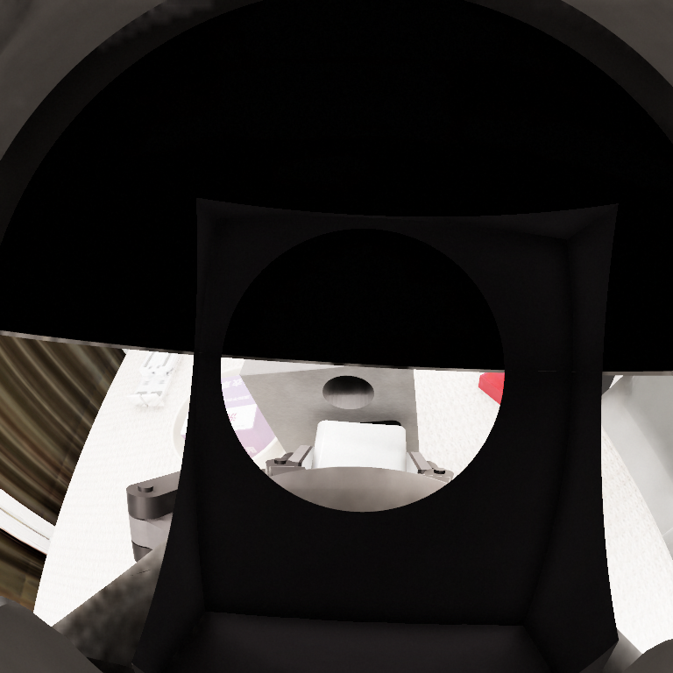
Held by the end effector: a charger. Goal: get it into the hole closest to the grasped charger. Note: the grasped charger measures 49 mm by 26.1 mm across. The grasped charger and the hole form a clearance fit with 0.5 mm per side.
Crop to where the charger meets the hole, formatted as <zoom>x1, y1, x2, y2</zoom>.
<zoom>290, 330, 470, 510</zoom>
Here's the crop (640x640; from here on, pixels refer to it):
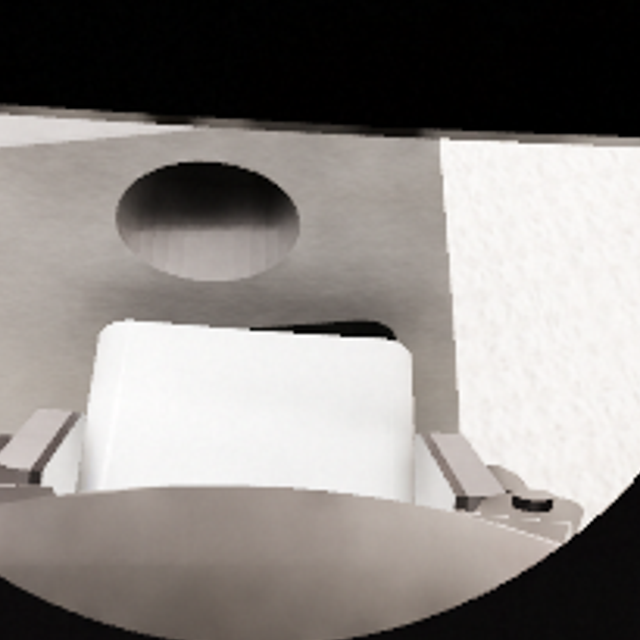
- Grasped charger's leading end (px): (252, 374)
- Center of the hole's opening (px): (252, 374)
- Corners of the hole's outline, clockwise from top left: (90, 337), (393, 317), (404, 406), (128, 421)
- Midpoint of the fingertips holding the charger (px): (245, 497)
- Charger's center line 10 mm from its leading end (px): (248, 427)
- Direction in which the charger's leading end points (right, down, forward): [0.10, -0.66, 0.75]
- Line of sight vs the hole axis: 57 degrees
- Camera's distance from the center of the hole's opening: 21.2 cm
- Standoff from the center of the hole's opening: 6.2 mm
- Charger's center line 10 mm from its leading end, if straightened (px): (249, 426)
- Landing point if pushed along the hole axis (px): (253, 342)
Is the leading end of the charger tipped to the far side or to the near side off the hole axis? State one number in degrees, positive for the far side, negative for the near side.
-1
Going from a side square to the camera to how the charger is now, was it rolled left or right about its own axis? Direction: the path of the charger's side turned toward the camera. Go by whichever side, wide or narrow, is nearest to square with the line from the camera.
Right
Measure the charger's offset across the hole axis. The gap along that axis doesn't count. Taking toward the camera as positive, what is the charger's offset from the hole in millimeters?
9.6 mm
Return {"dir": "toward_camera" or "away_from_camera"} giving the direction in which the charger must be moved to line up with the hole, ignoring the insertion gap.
{"dir": "away_from_camera"}
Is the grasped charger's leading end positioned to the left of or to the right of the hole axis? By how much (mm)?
0.0 mm
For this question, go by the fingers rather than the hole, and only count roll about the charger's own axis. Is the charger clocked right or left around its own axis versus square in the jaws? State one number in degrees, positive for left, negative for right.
-1
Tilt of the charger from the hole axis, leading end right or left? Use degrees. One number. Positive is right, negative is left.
1
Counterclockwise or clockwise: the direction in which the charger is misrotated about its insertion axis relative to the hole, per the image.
clockwise
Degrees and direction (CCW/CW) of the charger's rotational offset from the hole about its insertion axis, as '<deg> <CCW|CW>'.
13 CW
